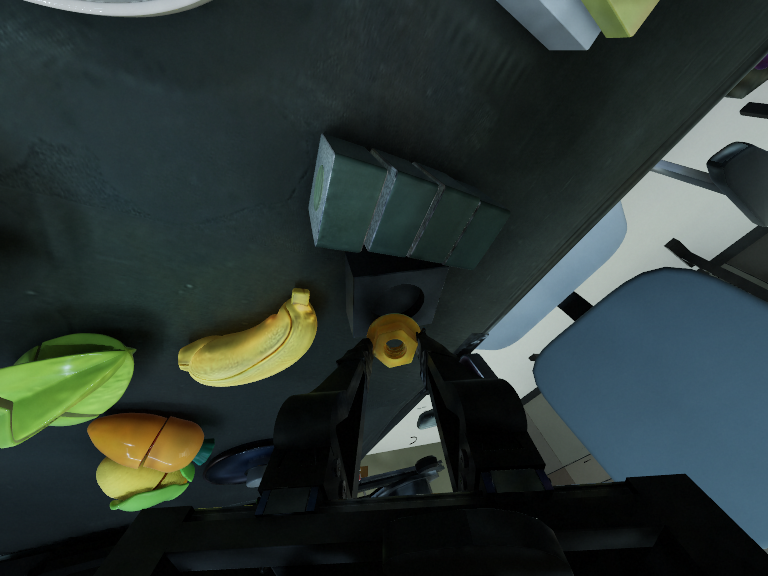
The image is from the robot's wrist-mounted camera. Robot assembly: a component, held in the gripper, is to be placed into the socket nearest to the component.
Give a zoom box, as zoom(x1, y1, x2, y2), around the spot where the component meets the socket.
zoom(330, 260, 440, 370)
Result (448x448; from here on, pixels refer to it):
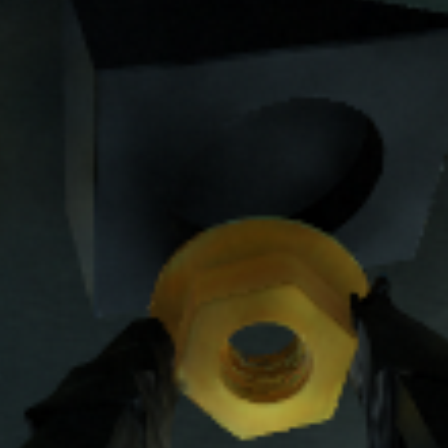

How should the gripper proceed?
Tilt the component's tail end 8° right and 26° away from the camera, pivoting on its leading end. Move the component 0.0105 m right and 0.0093 m toward the camera. Then guide it straight in.
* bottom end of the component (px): [261, 317]
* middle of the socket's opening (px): [278, 185]
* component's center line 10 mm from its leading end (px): [264, 353]
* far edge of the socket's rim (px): [303, 249]
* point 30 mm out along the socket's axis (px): [349, 338]
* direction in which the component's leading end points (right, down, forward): [-0.01, -0.35, 0.94]
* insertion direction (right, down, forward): [-0.29, -0.65, 0.70]
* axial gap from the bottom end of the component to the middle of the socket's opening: 0.0150 m
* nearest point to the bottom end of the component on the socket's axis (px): [311, 256]
